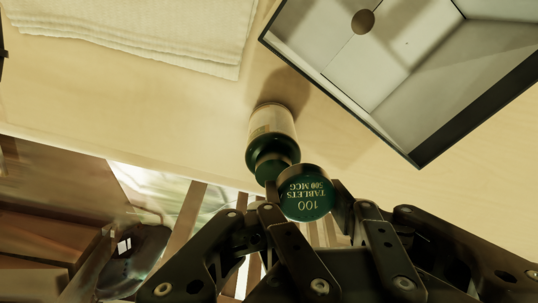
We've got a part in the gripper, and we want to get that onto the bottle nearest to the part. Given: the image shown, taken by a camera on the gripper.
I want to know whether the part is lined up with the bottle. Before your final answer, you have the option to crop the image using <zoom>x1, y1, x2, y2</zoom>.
<zoom>220, 90, 350, 220</zoom>
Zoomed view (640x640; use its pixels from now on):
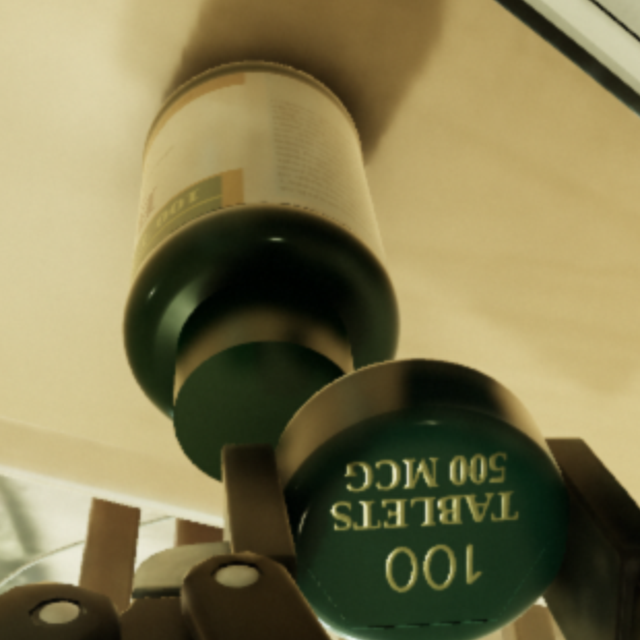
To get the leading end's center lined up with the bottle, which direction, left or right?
Left
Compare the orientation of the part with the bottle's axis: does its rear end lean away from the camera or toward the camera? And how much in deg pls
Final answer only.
Toward, 5.4°
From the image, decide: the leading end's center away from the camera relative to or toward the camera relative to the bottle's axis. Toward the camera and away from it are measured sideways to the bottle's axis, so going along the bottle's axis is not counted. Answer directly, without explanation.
Toward
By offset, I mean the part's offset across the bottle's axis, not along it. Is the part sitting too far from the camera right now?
No
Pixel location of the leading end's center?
(407, 476)
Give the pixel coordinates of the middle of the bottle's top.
(267, 419)
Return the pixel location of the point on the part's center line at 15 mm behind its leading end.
(423, 542)
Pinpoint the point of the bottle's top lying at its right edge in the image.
(361, 407)
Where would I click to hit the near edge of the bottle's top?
(253, 340)
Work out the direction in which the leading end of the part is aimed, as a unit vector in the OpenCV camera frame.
[-0.01, -0.44, 0.90]
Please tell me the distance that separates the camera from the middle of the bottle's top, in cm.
19.1 cm
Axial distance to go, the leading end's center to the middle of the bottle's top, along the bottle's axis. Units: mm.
24 mm
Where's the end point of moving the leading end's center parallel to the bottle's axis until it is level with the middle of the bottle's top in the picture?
(386, 379)
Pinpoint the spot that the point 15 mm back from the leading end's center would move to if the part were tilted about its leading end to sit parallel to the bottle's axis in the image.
(422, 551)
